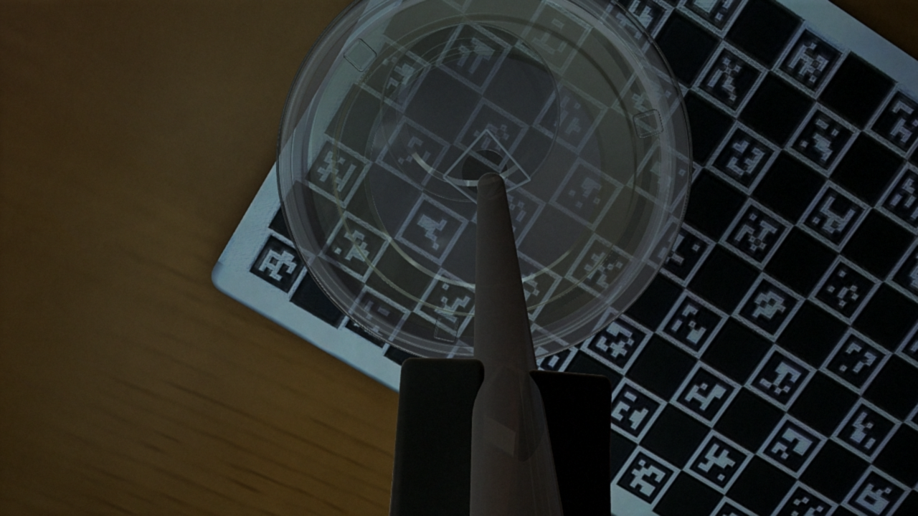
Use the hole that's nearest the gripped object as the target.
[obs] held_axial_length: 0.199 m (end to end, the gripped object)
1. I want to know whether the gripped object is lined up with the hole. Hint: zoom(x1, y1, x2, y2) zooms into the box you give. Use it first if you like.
zoom(420, 100, 560, 240)
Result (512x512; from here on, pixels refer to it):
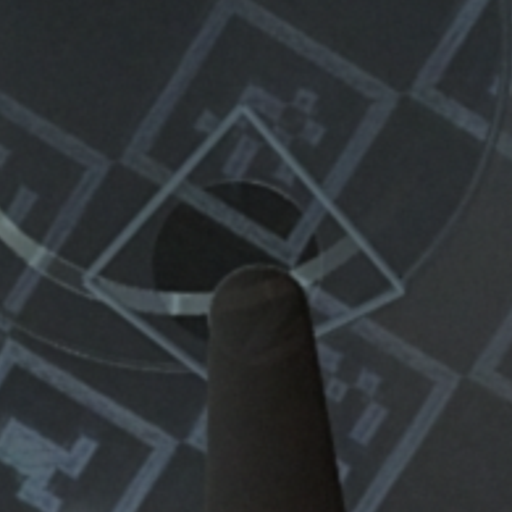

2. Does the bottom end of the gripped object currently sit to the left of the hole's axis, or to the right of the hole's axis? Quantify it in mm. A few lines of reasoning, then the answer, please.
Leading end at [259, 315], hole at [253, 250]
Gap along the axis ≈ 31.6 mm
Pushed straight in, it lands at [249, 221]
Its miss has a component of 3.9 px to the left
Scale that way ≈ 15.17 px/mm
Offset = 3.9 / 15.17 = 0.3 mm
Answer: 0.3 mm left

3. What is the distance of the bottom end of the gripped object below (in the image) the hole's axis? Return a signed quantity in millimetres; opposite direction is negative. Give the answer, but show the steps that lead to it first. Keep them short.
Leading end at [259, 315], hole at [253, 250]
Gap along the axis ≈ 31.6 mm
Pushed straight in, it lands at [249, 221]
Its miss has a component of 29.0 px toward the top of the picture
Scale that way ≈ 14.99 px/mm
Offset = 29.0 / 14.99 = 1.9 mm
Answer: -1.9

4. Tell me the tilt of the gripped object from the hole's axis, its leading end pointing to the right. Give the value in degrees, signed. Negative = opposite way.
+1

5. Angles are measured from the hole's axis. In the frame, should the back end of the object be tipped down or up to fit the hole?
down

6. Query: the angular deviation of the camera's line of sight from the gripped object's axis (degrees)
7

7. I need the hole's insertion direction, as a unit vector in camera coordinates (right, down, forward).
[0.01, -0.26, 0.97]

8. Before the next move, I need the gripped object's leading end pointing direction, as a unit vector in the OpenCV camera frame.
[0.02, -0.19, 0.98]

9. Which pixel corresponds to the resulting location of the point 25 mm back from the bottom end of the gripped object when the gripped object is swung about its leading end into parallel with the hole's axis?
[269, 409]

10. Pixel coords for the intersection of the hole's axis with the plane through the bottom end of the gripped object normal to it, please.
[263, 348]
